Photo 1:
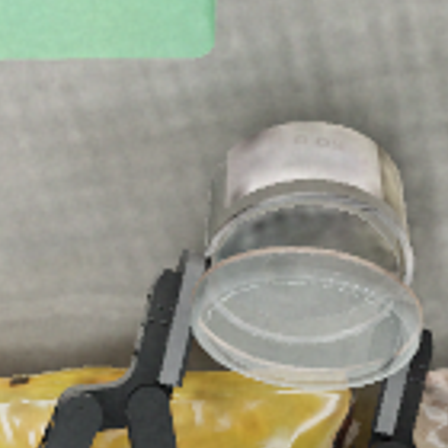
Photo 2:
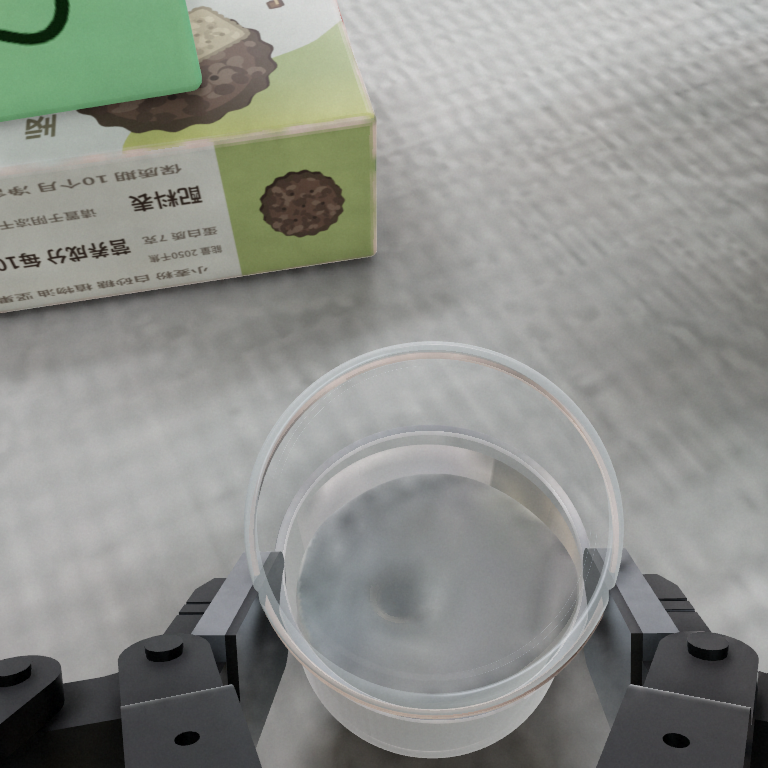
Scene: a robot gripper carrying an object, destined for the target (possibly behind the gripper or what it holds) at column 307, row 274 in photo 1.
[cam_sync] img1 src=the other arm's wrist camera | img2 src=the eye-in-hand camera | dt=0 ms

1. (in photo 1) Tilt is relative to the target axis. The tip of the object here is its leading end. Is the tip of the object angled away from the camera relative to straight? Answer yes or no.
no
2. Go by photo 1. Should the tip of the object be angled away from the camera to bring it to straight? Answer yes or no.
yes
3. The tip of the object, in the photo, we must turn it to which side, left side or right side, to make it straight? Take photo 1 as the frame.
left
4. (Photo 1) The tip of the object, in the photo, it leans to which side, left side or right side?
right
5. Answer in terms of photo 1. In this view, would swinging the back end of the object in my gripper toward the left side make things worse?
Yes
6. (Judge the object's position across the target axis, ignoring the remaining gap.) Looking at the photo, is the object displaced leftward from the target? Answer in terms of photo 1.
Yes
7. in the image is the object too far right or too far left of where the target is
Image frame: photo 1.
too far left
